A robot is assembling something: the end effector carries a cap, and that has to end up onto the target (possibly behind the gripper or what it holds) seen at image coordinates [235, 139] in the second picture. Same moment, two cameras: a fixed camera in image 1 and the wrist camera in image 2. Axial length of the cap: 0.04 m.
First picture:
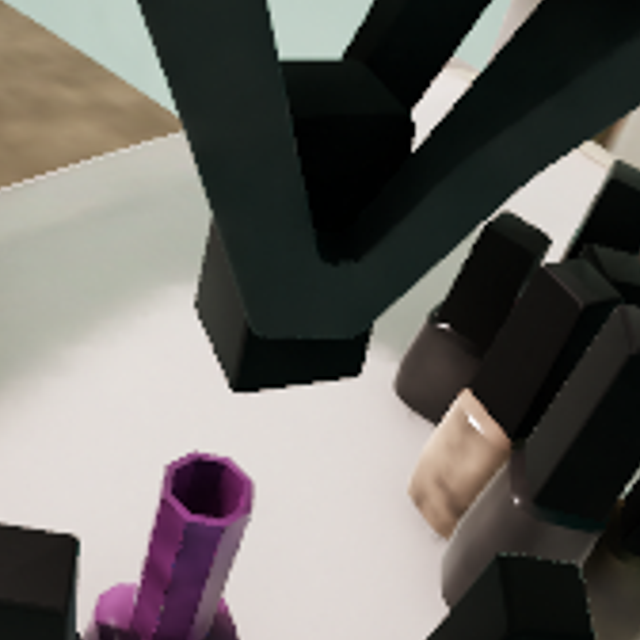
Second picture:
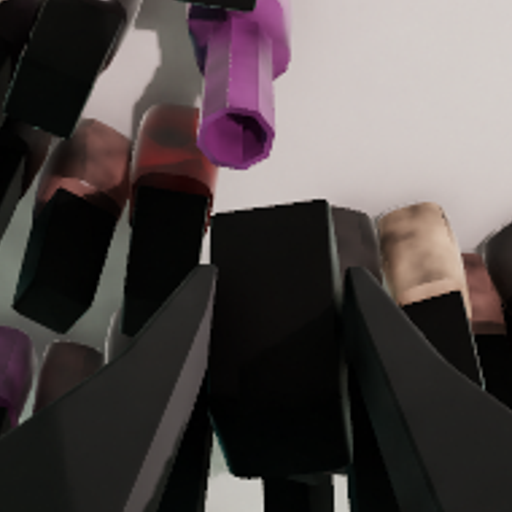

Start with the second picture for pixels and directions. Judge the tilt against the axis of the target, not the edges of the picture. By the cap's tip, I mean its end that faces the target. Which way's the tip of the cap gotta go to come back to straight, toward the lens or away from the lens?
Toward

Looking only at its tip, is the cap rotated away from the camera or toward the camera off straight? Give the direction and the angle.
Away from the camera, 5°

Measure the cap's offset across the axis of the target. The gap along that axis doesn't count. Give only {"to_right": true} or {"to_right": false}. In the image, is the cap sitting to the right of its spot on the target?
{"to_right": true}

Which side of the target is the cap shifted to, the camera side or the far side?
The far side, 6.0 mm.

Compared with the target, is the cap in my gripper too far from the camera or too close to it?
It's too far from the camera.

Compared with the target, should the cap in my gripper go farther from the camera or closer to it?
It should go closer to the camera.

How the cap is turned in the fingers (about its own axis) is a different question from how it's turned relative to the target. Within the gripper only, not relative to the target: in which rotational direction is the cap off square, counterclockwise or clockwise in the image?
Counterclockwise
